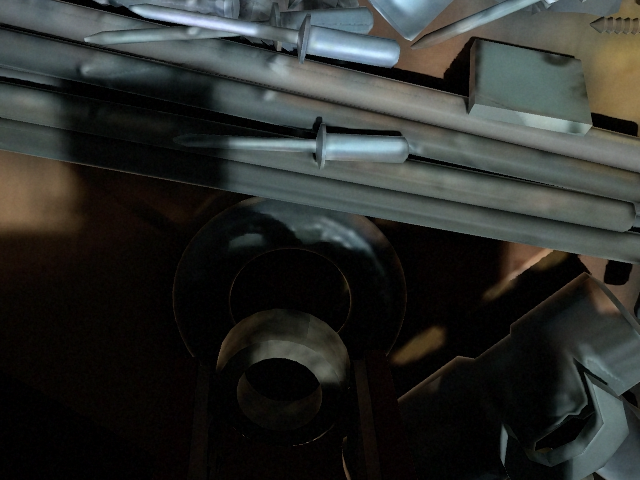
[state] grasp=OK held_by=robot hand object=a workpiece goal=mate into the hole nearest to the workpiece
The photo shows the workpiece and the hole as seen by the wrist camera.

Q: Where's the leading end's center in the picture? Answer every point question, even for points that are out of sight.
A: (284, 367)
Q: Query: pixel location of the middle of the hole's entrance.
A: (290, 312)
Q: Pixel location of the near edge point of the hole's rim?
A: (291, 241)
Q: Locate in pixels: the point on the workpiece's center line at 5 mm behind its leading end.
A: (281, 383)
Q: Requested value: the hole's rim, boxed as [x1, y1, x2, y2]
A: [213, 242, 366, 377]
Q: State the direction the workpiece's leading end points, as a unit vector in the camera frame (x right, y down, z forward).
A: [0.05, -0.37, 0.93]
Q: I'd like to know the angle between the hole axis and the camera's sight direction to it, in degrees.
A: 29
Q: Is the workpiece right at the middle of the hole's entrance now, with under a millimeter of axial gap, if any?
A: No
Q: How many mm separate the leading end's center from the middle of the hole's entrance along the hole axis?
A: 33 mm
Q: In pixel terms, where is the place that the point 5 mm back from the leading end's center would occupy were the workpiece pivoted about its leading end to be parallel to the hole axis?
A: (283, 384)
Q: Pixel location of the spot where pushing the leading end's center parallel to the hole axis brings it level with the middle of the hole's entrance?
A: (285, 283)
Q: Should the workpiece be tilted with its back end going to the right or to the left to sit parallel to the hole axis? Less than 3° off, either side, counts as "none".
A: Right
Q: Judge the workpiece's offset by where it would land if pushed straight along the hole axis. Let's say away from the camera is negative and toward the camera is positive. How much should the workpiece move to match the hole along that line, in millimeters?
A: -7 mm
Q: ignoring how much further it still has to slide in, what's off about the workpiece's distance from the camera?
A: it's too close
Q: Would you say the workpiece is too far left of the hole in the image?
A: Yes
